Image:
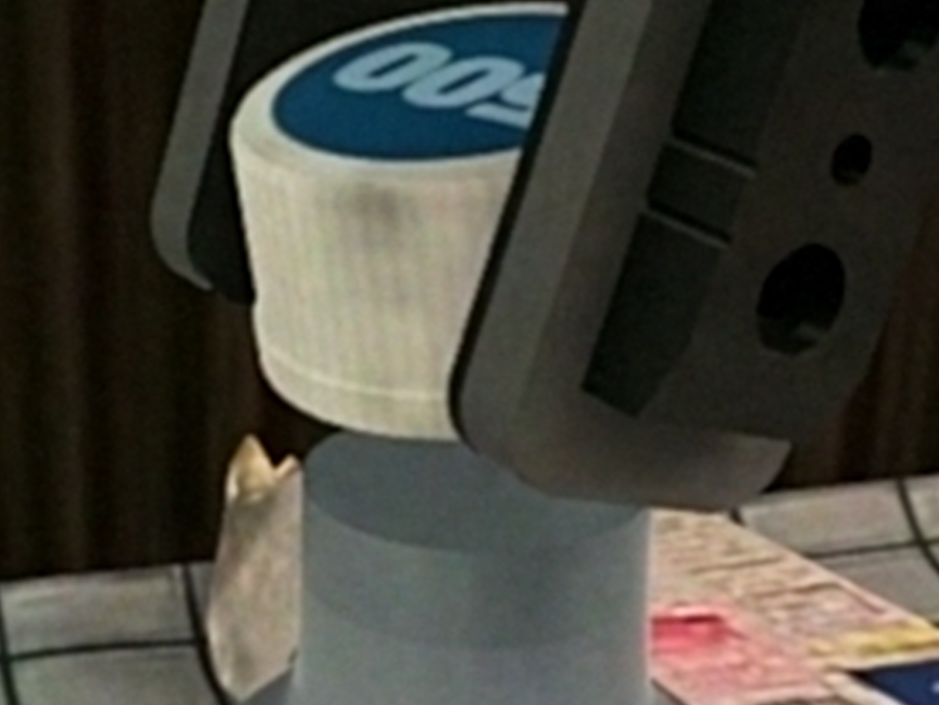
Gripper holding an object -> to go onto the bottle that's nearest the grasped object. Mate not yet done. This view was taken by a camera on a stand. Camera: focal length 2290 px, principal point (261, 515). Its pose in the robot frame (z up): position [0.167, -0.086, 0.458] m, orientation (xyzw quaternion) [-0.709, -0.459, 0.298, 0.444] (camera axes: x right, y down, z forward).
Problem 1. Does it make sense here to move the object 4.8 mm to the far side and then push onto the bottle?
No. Tilt the object's tail end 7° right and 6° to the far side, pivoting on its lower end. Then make that move, and push it straight on.

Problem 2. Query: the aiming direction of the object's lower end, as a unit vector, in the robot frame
[-0.03, 0.16, -0.99]

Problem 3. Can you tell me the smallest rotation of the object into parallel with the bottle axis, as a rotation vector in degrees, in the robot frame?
[-9, -2, 0]

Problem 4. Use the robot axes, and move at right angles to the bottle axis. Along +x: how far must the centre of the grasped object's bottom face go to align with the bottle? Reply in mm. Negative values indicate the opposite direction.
-4.5

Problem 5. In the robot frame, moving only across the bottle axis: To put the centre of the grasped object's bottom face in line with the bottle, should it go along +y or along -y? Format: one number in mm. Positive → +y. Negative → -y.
1.6
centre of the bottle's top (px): (477, 475)
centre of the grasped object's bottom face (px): (492, 323)
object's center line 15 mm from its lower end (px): (468, 113)
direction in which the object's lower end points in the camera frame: [0.15, 0.85, 0.51]
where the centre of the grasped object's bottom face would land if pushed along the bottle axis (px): (487, 503)
